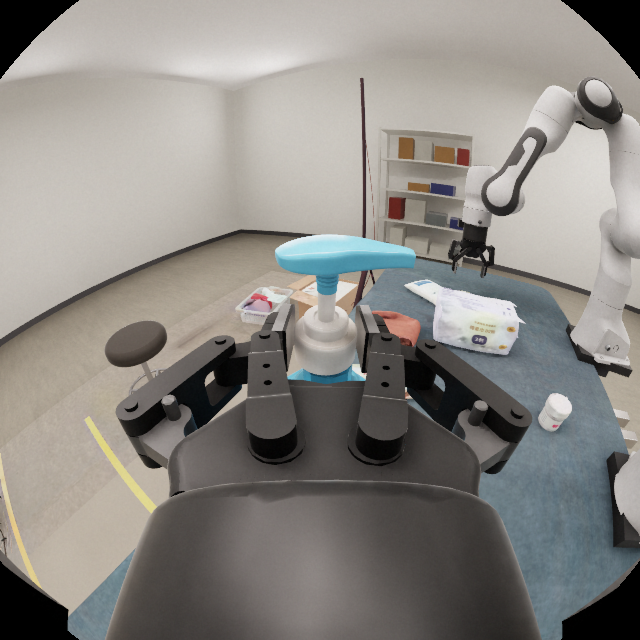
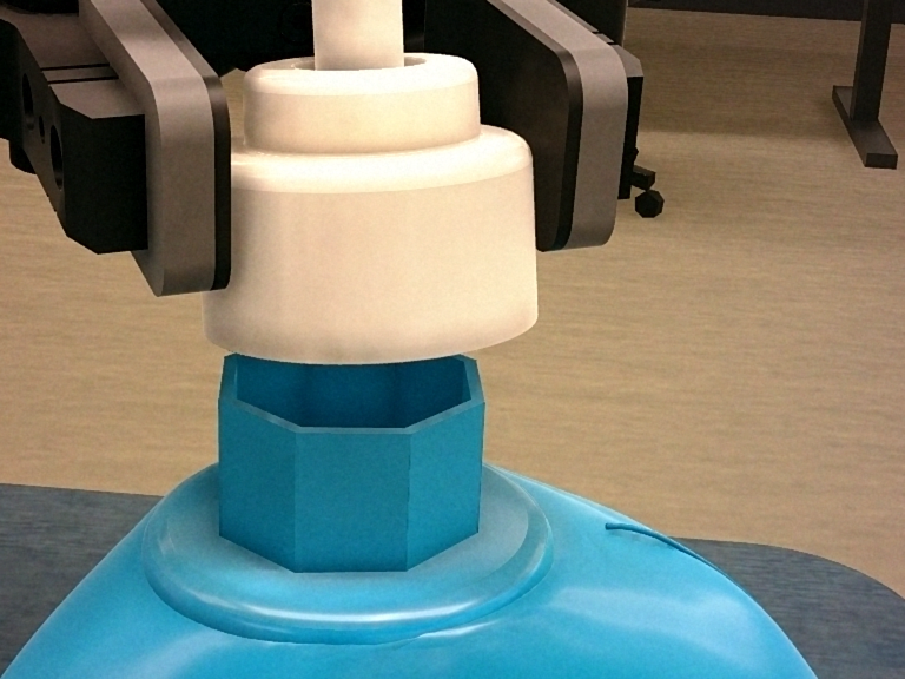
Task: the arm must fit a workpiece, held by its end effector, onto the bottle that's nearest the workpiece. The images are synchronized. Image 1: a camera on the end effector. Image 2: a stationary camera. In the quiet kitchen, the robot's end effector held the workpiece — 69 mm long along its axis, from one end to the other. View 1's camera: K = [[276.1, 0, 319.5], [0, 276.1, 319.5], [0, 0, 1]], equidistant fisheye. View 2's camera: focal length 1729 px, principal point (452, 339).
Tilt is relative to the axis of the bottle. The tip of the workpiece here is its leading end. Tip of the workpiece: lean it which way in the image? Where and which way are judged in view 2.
Left

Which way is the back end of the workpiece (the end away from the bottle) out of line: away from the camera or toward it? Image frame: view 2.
Away from the camera

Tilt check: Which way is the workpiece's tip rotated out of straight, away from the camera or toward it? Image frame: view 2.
The tip is rotated 7° toward the camera.

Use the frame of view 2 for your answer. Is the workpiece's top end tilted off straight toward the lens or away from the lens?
Away from the lens, 7 degrees.

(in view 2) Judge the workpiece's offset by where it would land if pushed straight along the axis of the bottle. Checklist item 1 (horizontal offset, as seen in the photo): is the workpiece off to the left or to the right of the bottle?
Right

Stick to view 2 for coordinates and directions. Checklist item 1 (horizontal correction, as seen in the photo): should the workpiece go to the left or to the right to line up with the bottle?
Left

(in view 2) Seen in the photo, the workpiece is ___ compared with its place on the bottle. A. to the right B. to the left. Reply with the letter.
A
